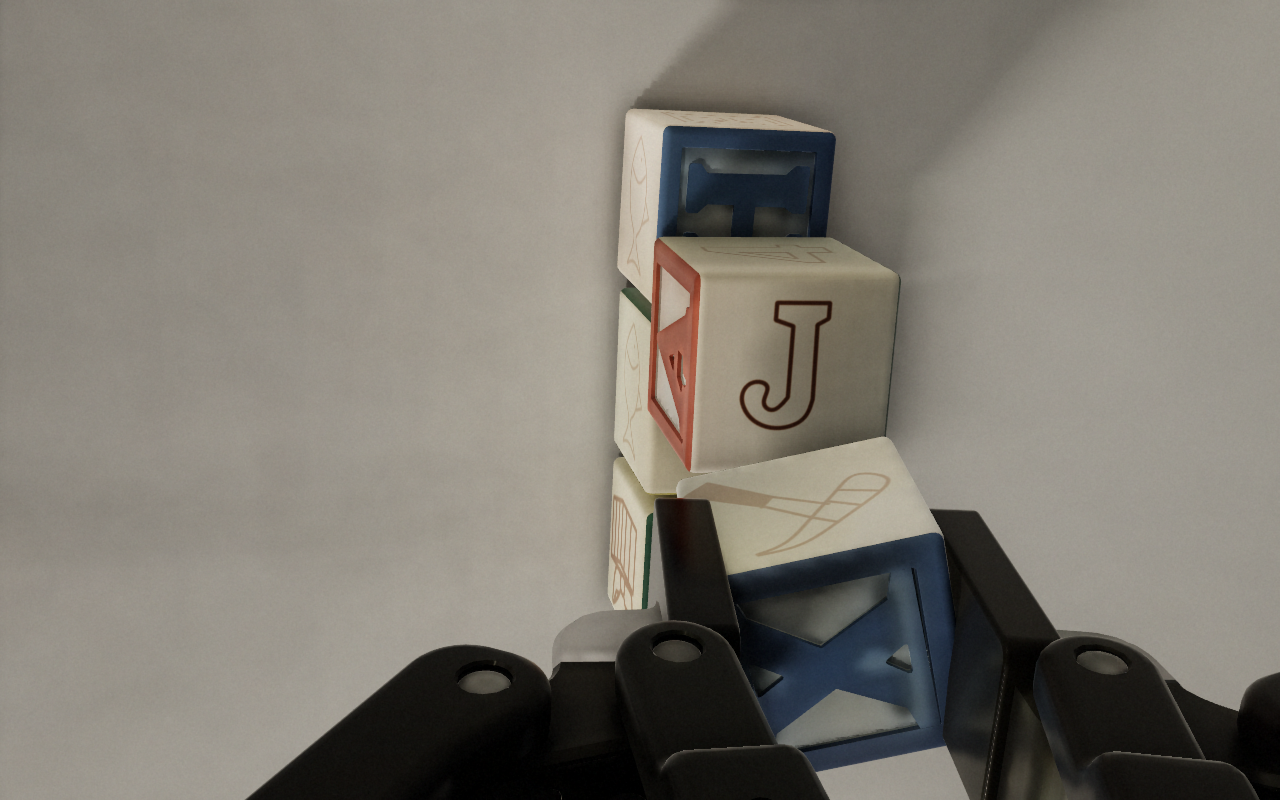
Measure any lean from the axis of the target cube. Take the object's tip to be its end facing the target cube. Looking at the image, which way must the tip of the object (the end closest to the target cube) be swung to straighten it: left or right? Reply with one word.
left

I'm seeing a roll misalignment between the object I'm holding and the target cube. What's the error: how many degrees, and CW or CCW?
15° CCW

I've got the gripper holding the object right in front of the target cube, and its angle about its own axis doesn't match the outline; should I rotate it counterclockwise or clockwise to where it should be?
Rotate it 15° clockwise.

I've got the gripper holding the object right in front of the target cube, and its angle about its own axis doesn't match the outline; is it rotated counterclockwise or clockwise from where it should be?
It's rotated 15° counterclockwise from where it should be.

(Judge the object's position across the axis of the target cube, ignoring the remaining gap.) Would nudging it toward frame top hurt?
Yes

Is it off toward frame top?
Yes

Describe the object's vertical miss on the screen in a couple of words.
Too far up

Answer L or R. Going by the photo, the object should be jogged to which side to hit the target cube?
R

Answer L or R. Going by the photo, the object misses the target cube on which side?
L

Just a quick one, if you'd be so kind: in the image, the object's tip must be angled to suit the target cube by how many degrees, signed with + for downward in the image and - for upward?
+3°

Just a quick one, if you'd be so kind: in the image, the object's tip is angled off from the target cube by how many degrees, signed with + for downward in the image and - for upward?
-3°

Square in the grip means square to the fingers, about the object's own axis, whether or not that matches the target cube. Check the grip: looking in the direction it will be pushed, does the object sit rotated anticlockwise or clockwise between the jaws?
It sits rotated anticlockwise between the jaws.

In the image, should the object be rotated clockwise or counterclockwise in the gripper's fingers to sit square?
clockwise
